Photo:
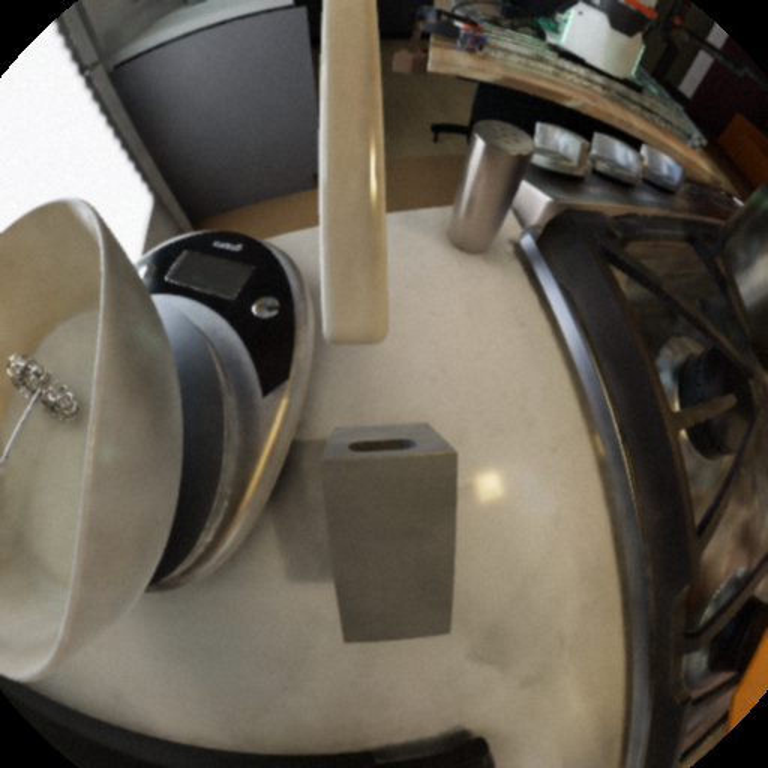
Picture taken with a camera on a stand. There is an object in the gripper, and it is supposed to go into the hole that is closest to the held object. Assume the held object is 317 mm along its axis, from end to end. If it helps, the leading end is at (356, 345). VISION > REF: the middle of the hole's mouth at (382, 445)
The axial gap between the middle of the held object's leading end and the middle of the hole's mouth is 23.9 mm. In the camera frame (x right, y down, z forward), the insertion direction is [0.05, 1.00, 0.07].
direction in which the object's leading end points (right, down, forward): [0.03, 0.97, 0.25]
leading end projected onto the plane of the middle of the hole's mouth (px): (362, 446)
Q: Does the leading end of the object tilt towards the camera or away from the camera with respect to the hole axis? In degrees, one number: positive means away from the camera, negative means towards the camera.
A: 10.2
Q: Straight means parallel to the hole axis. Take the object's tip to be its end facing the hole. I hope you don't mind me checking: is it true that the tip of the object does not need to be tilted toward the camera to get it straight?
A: No
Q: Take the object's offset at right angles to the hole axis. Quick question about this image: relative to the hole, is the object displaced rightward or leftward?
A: It's displaced leftward.
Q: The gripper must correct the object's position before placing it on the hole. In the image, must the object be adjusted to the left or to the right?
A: To the right
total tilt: 10.2°
